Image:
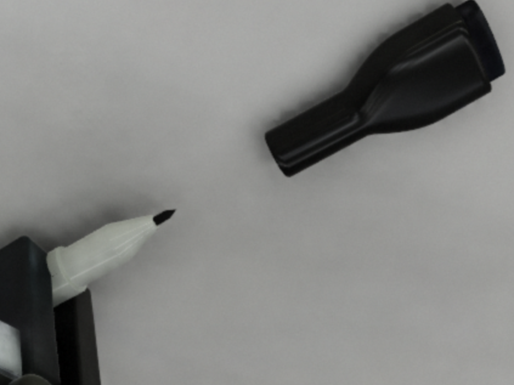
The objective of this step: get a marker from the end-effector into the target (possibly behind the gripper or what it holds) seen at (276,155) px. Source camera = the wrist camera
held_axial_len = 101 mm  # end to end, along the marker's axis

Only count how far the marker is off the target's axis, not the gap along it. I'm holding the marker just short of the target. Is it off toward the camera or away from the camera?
It's off toward the camera.
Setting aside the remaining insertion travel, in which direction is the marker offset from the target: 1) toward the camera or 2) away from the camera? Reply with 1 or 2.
1
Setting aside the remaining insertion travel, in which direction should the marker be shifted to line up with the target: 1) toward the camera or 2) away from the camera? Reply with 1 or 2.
2
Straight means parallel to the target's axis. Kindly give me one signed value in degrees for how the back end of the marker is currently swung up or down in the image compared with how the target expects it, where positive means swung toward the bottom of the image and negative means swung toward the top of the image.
+2°
